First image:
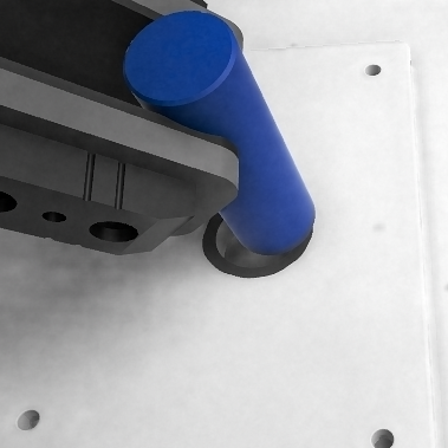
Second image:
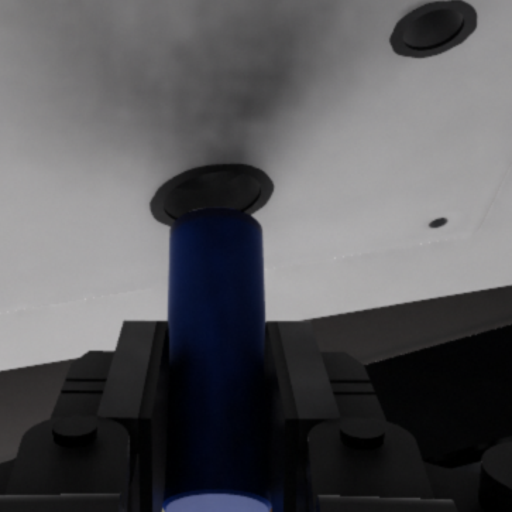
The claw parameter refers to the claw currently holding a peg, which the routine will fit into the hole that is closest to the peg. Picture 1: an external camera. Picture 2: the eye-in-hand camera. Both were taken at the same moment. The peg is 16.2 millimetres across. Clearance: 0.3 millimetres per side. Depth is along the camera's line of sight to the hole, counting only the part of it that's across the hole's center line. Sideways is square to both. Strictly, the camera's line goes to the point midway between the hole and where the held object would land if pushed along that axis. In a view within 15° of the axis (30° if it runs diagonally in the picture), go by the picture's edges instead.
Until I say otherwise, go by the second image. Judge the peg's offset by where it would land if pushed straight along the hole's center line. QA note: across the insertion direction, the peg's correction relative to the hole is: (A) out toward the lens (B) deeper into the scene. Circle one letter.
A

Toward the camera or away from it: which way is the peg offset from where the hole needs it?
Away

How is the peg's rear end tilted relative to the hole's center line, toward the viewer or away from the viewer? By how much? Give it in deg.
toward, 5 degrees

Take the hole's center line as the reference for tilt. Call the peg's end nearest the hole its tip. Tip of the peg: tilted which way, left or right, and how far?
10° to the right

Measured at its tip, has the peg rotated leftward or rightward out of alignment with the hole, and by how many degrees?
Rightward, 10°
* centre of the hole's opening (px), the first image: (258, 232)
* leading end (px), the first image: (275, 218)
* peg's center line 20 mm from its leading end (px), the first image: (243, 164)
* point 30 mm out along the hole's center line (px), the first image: (220, 123)
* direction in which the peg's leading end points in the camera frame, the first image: [0.11, 0.38, 0.92]
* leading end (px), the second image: (216, 231)
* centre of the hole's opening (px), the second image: (212, 198)
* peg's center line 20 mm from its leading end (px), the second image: (216, 334)
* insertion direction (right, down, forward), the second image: [-0.17, -0.86, 0.47]
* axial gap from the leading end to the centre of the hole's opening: 0.41 cm
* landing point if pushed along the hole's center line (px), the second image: (211, 210)
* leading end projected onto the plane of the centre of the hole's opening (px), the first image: (279, 231)
